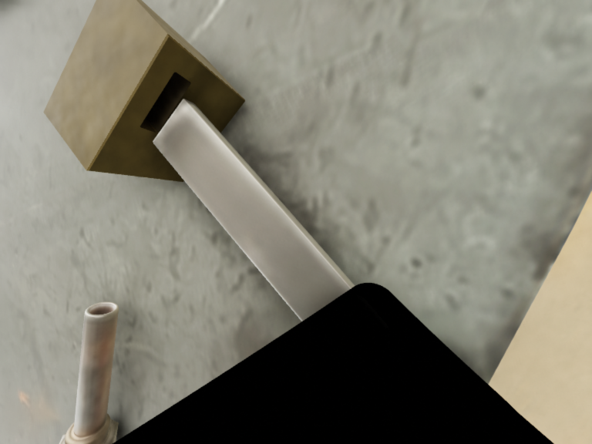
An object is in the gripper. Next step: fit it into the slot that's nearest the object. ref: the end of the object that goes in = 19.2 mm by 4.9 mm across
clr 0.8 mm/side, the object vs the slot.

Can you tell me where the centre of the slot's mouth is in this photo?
(165, 104)

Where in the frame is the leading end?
(172, 122)

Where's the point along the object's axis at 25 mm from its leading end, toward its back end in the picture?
(219, 176)

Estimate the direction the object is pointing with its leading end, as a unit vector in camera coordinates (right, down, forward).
[-0.66, -0.75, 0.05]

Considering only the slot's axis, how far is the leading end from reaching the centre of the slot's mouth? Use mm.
2.0 mm

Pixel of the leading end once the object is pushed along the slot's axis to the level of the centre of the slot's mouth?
(168, 118)

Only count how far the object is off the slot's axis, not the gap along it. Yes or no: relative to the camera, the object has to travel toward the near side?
Yes

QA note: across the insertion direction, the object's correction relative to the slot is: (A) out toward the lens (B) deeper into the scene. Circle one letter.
A

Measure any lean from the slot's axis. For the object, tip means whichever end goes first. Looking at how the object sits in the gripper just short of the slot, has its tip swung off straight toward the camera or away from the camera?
Its tip has swung 6° toward the camera.
